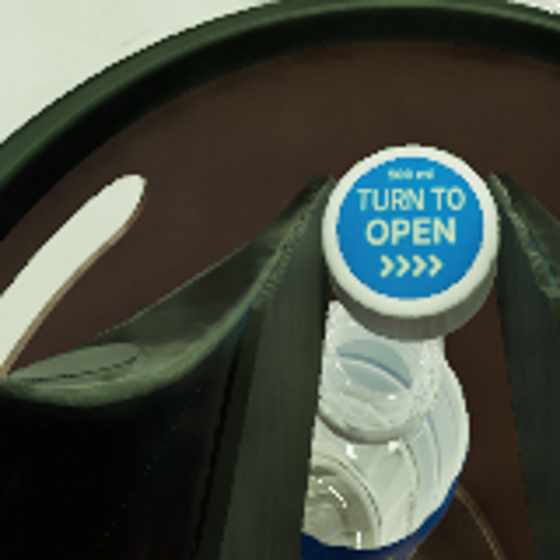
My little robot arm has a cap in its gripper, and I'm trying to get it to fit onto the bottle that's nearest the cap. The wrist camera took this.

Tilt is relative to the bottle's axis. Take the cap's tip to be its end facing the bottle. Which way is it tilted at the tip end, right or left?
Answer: right

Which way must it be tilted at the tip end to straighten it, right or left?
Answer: left

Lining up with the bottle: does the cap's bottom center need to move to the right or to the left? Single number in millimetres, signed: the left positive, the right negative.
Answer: -1.1

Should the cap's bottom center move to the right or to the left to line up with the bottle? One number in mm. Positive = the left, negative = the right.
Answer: -1.1

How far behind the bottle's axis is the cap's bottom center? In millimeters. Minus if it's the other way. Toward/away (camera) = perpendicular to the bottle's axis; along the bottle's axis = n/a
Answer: +1.2

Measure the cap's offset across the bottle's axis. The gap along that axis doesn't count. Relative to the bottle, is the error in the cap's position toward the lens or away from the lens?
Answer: Away from the lens

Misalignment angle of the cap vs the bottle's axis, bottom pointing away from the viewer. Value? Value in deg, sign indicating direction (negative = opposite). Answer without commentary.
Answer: +15

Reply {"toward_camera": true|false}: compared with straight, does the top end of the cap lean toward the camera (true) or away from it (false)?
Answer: {"toward_camera": true}

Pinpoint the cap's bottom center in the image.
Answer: [412, 253]

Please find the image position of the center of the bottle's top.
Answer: [385, 338]

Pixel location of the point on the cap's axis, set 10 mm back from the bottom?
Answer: [411, 234]

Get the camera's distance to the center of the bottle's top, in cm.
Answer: 17.2 cm

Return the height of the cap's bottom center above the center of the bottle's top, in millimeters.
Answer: 32.7 mm

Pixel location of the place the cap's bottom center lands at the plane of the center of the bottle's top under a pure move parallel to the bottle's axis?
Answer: [383, 331]
